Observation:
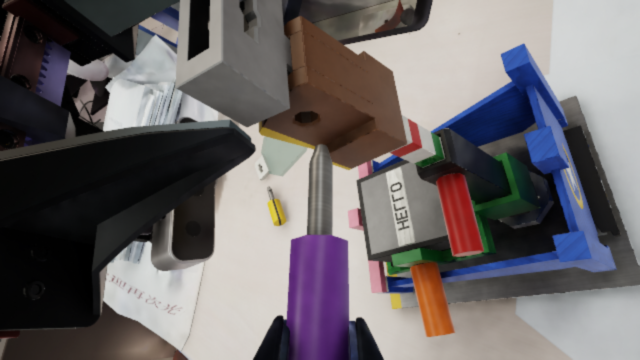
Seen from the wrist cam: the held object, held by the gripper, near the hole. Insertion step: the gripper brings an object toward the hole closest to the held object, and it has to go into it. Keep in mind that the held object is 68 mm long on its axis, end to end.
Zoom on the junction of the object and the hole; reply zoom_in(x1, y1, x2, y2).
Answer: zoom_in(210, 70, 400, 260)
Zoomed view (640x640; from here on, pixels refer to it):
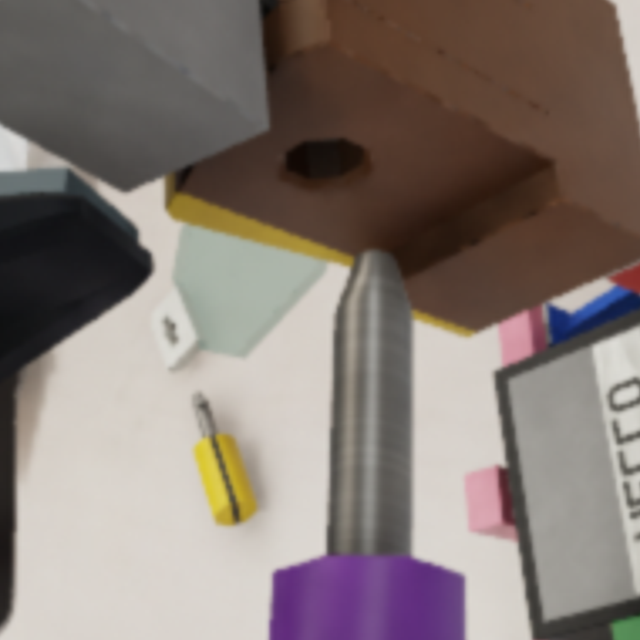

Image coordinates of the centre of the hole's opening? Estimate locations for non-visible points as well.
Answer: [324, 164]

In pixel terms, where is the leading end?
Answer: [375, 258]

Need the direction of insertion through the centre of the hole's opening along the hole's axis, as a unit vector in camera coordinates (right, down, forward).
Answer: [-0.10, -0.92, 0.37]

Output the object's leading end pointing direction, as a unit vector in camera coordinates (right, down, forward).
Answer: [0.02, -0.90, 0.44]

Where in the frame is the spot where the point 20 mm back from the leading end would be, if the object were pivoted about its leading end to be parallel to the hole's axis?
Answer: [398, 470]

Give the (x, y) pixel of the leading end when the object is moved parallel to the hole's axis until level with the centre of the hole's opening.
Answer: [363, 152]

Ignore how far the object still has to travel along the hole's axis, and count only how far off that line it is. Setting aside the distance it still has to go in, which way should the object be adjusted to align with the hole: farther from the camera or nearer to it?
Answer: Farther

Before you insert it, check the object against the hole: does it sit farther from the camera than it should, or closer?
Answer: Closer

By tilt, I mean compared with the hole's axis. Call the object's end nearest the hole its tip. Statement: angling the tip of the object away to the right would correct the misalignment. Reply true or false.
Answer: false

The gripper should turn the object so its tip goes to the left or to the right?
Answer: So the tip goes to the left.

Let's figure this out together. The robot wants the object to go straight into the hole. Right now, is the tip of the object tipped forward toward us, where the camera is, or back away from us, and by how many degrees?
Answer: Back away from us, 4 degrees.

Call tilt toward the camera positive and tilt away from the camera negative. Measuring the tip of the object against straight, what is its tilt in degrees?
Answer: -4°
